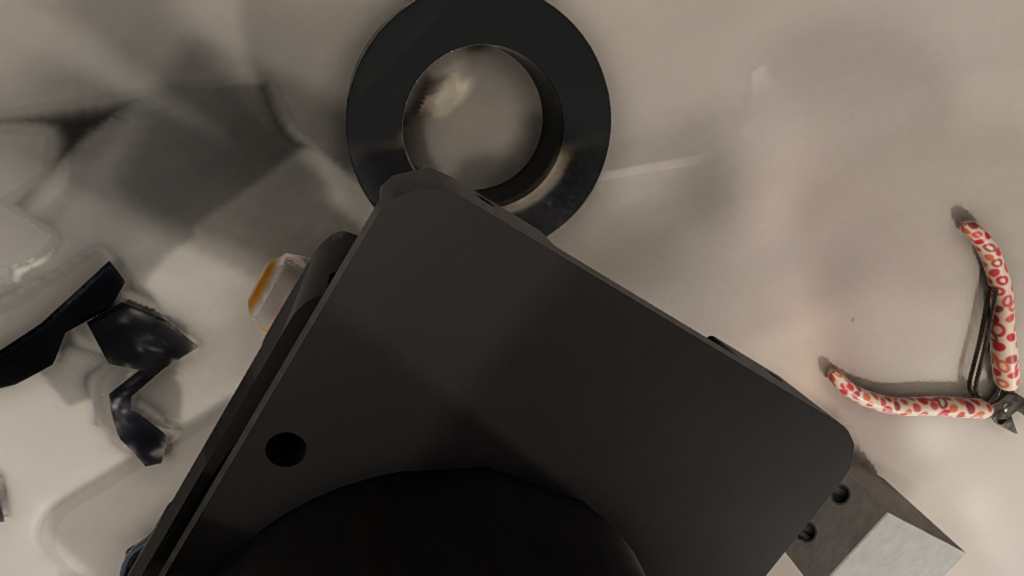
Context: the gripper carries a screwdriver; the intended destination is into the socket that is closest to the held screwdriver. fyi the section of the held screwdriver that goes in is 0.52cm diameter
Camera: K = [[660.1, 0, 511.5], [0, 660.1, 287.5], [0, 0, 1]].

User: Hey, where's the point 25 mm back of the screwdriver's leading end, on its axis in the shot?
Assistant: [760, 516]
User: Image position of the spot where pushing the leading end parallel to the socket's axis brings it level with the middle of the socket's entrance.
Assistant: [813, 540]
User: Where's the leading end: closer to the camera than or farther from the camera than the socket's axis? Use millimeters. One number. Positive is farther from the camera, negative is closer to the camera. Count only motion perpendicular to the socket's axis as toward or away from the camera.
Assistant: -3.2
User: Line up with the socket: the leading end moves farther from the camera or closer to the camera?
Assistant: Farther
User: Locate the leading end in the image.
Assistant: [807, 538]
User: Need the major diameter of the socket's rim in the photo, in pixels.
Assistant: 18
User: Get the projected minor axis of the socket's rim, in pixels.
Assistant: 15
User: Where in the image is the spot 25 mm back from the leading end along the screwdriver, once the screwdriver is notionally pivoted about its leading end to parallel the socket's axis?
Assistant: [760, 516]
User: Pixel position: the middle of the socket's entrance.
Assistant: [807, 532]
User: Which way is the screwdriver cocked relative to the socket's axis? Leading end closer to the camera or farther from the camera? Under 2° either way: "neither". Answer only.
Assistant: neither
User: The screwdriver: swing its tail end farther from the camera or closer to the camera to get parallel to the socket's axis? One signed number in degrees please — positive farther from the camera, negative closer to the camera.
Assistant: 0
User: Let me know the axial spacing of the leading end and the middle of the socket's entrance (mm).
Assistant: 3.0
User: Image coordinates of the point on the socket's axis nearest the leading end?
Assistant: [802, 529]
